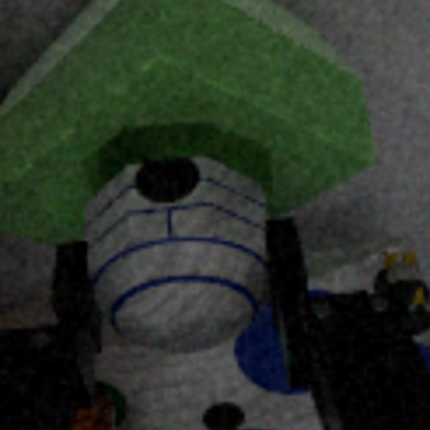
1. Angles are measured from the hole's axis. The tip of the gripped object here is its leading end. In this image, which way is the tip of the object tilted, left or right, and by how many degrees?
Left, 2.3 degrees
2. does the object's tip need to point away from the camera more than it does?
no
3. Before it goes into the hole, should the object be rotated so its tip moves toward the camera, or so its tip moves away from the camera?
It should be rotated so its tip moves toward the camera.
